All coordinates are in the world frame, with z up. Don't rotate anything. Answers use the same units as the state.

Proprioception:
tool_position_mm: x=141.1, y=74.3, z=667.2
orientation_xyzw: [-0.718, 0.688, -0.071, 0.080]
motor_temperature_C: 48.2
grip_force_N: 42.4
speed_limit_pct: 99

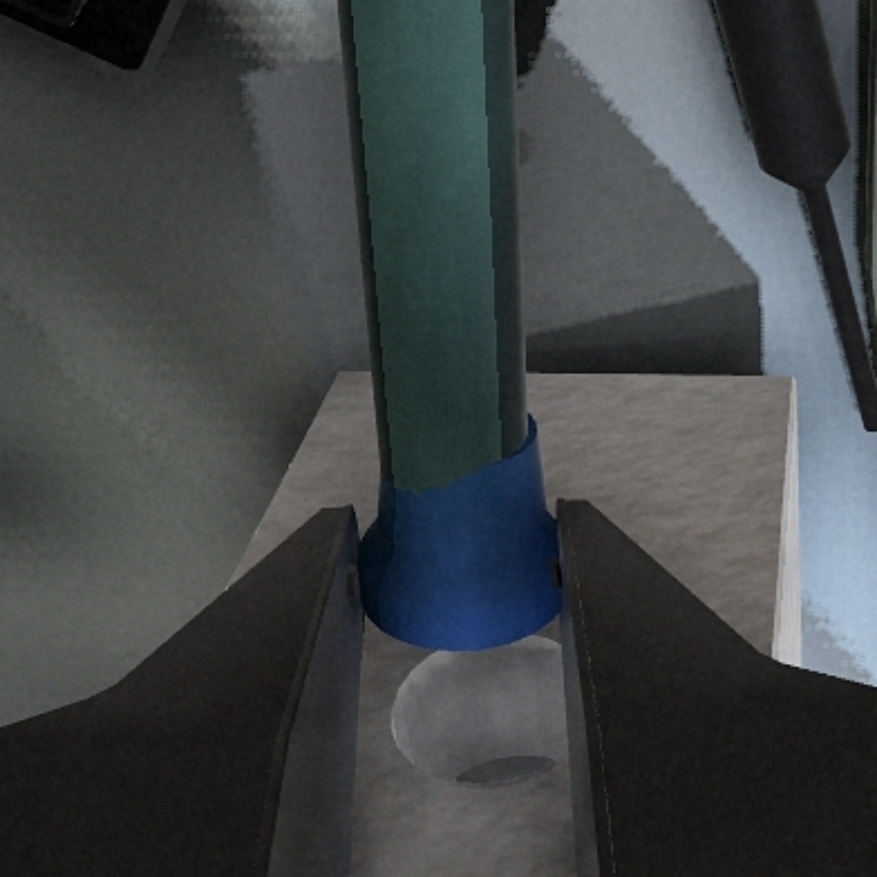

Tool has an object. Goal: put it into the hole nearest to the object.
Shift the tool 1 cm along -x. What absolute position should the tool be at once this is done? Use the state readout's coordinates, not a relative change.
x=131.1, y=74.3, z=667.2
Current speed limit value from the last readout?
99%
